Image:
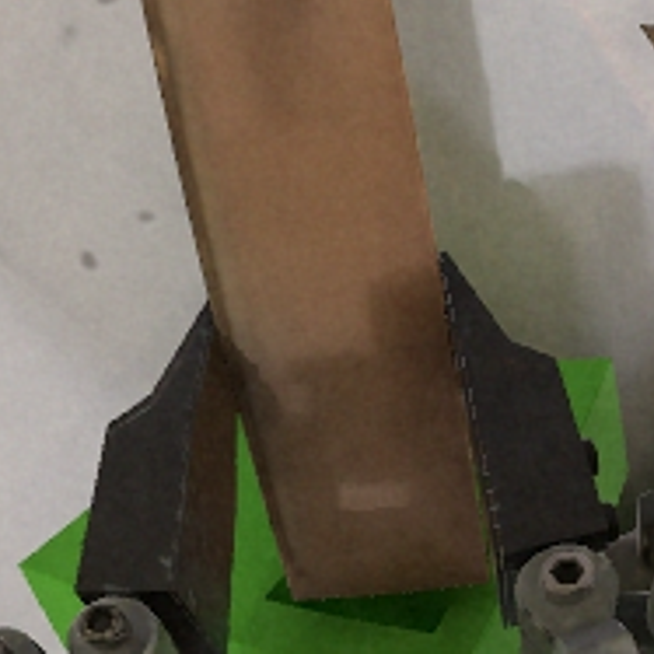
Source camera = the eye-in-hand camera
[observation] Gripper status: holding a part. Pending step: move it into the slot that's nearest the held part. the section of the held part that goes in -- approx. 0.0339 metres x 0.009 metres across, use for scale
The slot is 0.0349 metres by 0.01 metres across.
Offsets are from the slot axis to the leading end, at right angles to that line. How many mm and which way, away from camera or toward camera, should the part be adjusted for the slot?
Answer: 1.9 mm away from the camera.
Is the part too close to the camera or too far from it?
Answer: Too close
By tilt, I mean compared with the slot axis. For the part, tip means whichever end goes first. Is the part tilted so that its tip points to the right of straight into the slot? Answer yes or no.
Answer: no
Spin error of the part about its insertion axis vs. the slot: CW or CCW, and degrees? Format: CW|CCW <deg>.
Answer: CCW 26.0
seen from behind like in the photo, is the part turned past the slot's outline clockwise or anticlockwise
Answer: anticlockwise
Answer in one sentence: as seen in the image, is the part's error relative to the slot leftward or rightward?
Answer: Its error is rightward.
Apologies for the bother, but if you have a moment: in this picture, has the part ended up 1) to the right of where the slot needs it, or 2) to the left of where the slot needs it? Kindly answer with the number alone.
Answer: 1
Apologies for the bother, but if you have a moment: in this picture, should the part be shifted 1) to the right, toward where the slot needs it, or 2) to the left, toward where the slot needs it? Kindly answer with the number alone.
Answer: 2
